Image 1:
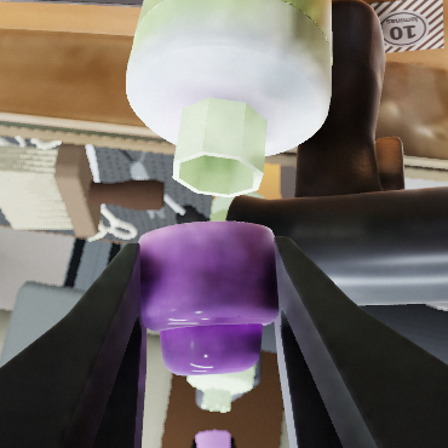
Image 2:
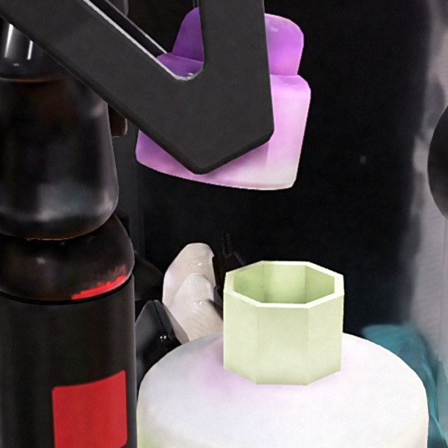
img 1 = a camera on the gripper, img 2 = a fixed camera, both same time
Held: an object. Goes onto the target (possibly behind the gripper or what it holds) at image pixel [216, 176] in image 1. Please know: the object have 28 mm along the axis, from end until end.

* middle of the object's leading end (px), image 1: (205, 236)
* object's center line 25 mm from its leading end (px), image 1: (212, 360)
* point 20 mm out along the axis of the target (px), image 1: (206, 255)
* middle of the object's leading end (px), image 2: (214, 173)
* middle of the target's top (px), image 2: (283, 283)
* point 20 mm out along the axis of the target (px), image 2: (285, 175)
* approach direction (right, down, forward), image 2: [0.00, 0.92, 0.40]
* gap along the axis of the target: 20.5 mm
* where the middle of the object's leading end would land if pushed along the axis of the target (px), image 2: (214, 283)
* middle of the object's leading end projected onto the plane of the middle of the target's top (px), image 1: (217, 149)
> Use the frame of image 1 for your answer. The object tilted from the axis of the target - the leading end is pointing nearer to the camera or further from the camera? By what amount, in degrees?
nearer, 10°
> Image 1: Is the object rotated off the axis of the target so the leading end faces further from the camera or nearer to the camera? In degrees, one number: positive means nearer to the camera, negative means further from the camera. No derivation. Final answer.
10
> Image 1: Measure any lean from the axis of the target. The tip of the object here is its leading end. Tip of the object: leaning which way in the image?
Left
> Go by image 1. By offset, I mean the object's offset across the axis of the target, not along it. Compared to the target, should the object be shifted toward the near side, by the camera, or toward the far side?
Toward the far side, 12.1 mm.
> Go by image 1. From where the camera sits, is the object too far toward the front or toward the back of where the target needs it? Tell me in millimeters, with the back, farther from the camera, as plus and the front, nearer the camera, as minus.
-12.1 mm
